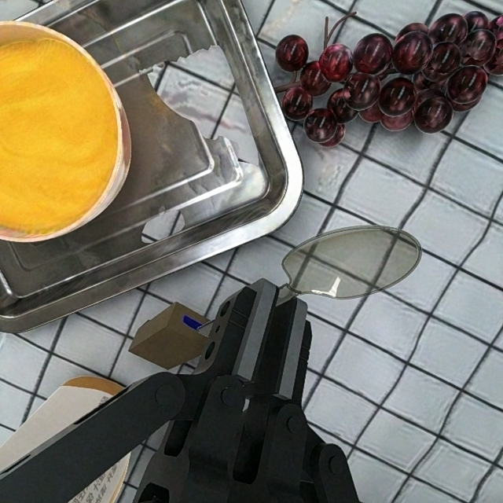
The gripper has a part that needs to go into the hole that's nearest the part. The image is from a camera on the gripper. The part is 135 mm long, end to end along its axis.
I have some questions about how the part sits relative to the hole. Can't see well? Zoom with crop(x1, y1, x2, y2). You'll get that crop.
crop(160, 300, 260, 400)
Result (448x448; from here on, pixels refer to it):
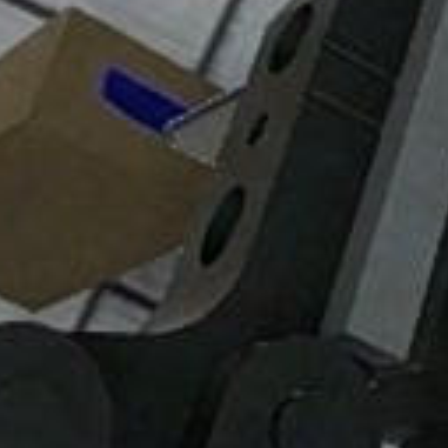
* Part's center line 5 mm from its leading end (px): (205,144)
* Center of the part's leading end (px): (190,152)
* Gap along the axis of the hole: 7.3 mm

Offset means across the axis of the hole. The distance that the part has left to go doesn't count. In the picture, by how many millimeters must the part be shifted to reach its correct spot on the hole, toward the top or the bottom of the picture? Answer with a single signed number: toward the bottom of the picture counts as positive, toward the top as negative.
-7.3 mm

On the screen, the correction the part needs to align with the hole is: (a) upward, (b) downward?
(a) upward

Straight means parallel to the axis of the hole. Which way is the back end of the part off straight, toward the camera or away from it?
Toward the camera, by 9°.
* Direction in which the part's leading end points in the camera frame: [-0.49, 0.38, 0.78]
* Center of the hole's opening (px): (149,108)
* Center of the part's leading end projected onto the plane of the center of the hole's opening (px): (160,168)

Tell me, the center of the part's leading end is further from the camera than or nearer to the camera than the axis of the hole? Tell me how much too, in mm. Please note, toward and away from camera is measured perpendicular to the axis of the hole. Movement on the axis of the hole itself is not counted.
Nearer, 2.6 mm
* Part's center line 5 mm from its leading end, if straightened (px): (210,141)
